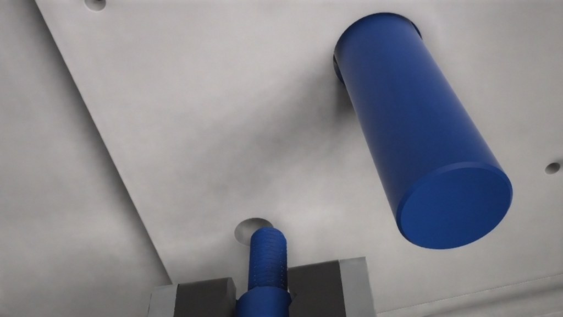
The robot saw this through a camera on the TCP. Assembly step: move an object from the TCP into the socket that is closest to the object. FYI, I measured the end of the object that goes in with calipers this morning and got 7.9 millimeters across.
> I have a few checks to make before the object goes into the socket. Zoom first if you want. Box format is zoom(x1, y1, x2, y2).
zoom(180, 137, 360, 317)
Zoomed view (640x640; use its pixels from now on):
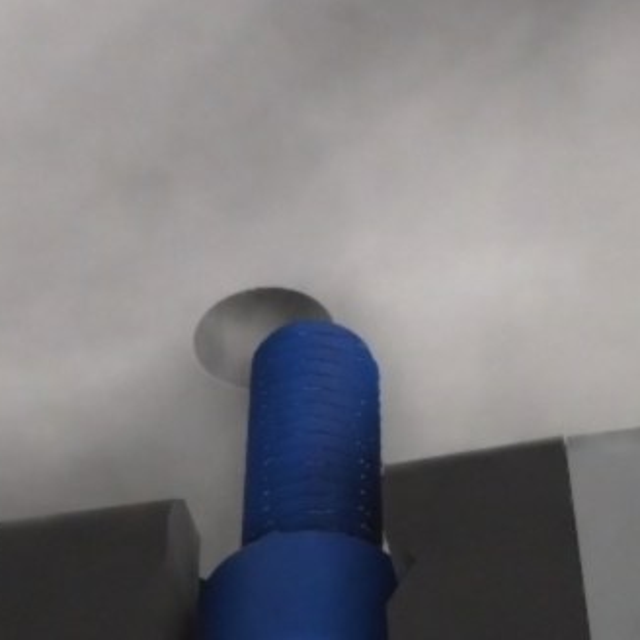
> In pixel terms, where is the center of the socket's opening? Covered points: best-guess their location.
[264, 340]
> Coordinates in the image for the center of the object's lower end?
[315, 370]
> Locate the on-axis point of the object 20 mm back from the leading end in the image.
[310, 613]
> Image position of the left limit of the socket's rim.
[195, 349]
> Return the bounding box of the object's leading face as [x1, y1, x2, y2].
[250, 320, 379, 419]
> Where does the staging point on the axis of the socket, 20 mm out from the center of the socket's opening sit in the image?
[291, 595]
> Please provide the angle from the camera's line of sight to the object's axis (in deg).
40 deg
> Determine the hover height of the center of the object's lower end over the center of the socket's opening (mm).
5 mm
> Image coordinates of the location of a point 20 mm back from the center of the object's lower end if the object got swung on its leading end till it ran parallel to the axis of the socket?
[349, 638]
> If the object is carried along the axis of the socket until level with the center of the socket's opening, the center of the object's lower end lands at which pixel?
[308, 317]
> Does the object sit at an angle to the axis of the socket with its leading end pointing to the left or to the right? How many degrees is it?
Right, 5 deg
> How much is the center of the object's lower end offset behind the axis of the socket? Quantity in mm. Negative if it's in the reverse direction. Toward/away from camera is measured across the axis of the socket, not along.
-2
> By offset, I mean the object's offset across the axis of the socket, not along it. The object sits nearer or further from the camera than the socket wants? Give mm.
Nearer, 2 mm.
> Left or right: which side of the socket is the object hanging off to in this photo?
right
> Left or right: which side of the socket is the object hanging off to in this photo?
right
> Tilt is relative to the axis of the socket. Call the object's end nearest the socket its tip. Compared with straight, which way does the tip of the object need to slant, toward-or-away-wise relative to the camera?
Toward the camera
